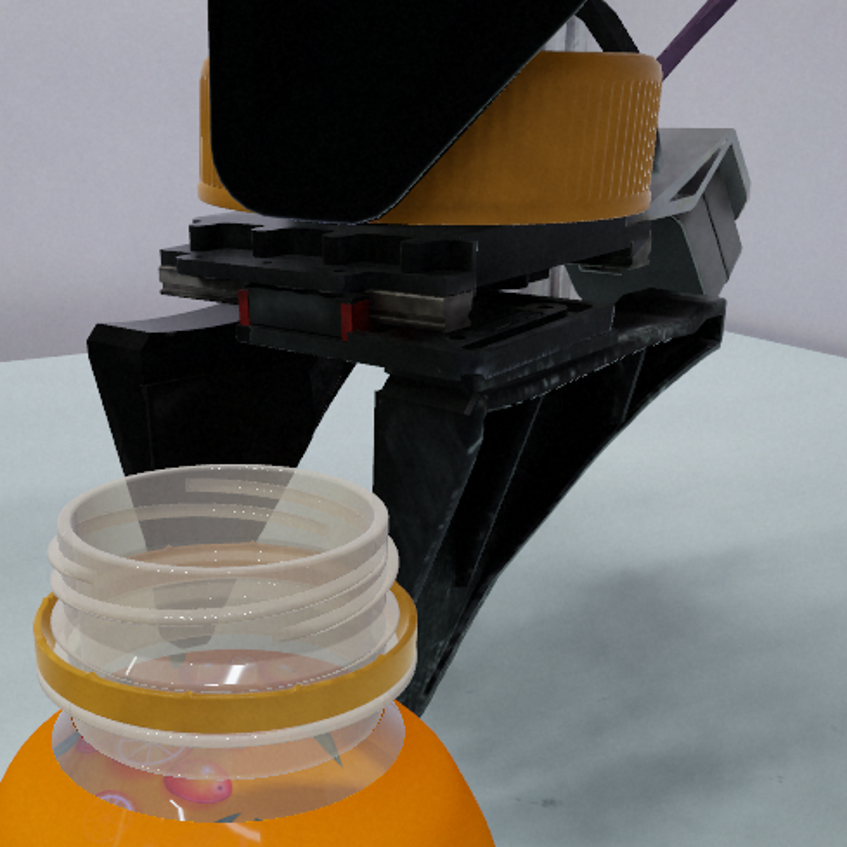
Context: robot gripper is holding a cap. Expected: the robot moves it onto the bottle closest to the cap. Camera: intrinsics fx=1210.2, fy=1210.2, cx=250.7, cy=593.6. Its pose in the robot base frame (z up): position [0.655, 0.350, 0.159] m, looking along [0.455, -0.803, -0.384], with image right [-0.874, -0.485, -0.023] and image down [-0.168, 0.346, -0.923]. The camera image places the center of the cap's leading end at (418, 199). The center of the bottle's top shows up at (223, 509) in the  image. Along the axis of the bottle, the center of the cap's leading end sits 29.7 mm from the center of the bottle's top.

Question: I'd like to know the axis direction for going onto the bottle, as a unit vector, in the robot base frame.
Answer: [0.00, 0.00, -1.00]
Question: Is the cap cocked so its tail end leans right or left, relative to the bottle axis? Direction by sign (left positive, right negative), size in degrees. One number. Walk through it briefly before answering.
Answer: Lower end at (418, 199)
10 mm back along its center line: (426, 78)
If it were straight, that would be at (422, 78)
The difference has a component of 3.7 px right
At about 11.63 px/mm, that's 3.7 / 11.63 = 0.3 mm
Its tail end leans asin(0.3 / 10) = 2° that way, so its lower end points left
=> -2
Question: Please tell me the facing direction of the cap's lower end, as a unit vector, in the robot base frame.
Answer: [0.03, 0.00, -1.00]
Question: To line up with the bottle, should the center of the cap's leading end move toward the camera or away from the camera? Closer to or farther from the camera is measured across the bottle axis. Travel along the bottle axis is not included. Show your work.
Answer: Lower end at (418, 199), bottle at (223, 509)
Gap along the axis ≈ 29.7 mm
Pushed straight on, it lands at (409, 512)
Its miss has a component of 3.8 px toward the camera
Scale that way ≈ 3.21 px/mm
Offset = 3.8 / 3.21 = 1.2 mm
=> Away
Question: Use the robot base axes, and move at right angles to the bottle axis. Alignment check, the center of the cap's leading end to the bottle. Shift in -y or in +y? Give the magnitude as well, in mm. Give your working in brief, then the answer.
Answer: Move right ≈ -18.6 mm, along [-0.90, -0.44, 0.00]
Move away from the camera ≈ 1.2 mm, along [0.44, -0.90, 0.00]
y: -18.6 × -0.44 + 1.2 × -0.9 = 7.1 mm
=> +y, 7.1 mm
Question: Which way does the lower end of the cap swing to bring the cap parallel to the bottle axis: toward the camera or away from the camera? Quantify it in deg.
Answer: Toward, 1 deg
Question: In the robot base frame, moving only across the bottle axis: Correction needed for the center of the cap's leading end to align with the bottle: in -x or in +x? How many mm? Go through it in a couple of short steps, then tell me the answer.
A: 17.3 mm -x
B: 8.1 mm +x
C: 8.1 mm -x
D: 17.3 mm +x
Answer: Move right ≈ -18.6 mm, along [-0.90, -0.44, 0.00]
Move away from the camera ≈ 1.2 mm, along [0.44, -0.90, 0.00]
x: -18.6 × -0.9 + 1.2 × 0.44 = 17.3 mm
=> D
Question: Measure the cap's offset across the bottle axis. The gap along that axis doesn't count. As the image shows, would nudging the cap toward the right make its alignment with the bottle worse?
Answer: Yes
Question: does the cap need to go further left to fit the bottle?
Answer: yes
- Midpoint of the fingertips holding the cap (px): (424, 179)
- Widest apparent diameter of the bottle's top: 331 px
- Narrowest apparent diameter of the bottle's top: 106 px
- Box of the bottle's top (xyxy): [57, 462, 388, 570]
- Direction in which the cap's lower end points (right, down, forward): [-0.01, 0.92, 0.40]
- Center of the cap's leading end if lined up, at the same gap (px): (213, 202)
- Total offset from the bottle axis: 18.7 mm
